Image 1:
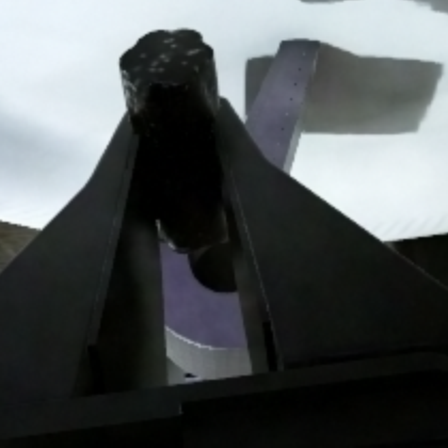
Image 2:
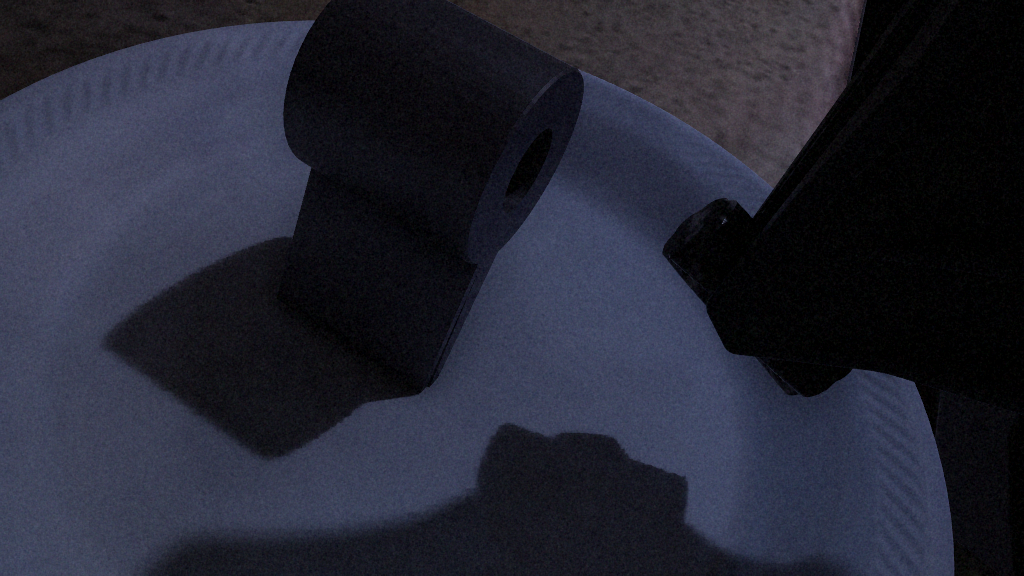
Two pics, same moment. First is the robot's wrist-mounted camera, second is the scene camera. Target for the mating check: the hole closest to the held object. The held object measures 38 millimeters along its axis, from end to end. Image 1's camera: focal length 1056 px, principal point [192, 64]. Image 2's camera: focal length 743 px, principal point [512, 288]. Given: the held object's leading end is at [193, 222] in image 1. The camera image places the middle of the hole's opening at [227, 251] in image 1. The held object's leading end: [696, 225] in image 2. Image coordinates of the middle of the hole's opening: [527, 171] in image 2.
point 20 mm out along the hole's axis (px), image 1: [226, 223]
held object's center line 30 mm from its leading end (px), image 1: [172, 93]
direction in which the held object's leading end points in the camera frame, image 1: [0.12, 0.79, 0.60]
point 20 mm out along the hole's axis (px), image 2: [621, 224]
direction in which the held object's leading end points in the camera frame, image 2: [-0.68, -0.70, -0.22]
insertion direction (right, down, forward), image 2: [-0.84, -0.51, 0.20]
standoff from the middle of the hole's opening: 31 mm
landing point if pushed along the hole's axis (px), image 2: [547, 143]
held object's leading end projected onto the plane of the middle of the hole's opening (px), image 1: [198, 267]
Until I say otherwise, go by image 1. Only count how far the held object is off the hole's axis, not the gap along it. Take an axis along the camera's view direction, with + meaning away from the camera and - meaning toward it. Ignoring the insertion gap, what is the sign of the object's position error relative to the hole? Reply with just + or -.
-
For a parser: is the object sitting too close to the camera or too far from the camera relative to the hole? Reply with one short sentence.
It is too close to the camera.
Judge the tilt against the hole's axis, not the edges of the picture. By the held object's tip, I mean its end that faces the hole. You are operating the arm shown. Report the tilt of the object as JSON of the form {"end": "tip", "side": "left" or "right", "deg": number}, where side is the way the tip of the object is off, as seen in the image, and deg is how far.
{"end": "tip", "side": "right", "deg": 4}
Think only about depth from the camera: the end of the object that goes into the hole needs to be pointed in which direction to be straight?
Away from the camera
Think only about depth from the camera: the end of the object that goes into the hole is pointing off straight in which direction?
Toward the camera
